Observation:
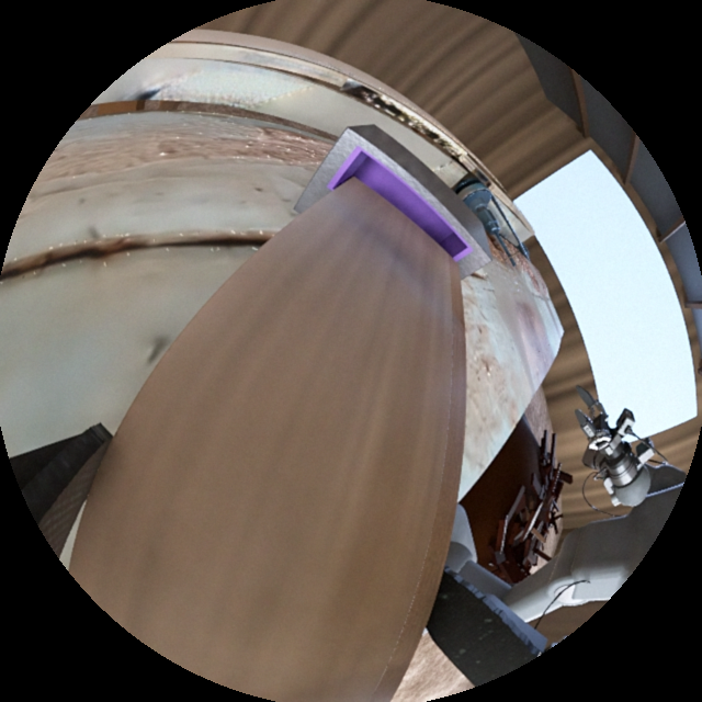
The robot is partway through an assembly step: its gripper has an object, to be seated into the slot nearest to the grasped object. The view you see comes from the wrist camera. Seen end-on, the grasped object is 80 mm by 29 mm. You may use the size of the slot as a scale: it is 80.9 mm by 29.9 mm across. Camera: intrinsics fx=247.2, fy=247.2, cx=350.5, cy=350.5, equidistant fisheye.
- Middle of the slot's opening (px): [402, 214]
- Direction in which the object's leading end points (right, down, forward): [0.27, -0.75, 0.60]
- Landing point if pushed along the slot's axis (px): [395, 234]
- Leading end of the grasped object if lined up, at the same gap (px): [401, 215]

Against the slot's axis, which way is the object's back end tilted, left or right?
Right

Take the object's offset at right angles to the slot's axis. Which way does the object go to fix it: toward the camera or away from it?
Toward the camera, 14.1 mm.

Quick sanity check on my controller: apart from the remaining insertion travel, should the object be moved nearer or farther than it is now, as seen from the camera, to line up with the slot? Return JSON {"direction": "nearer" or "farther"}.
{"direction": "nearer"}

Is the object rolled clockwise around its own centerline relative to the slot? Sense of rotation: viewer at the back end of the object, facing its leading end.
No

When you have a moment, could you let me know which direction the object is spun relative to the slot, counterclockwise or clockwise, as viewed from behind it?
Counterclockwise

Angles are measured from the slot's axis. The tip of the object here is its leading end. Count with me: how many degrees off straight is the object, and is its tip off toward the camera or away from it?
4 degrees, away from the camera.

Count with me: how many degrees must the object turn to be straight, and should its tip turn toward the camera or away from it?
4 degrees, toward the camera.
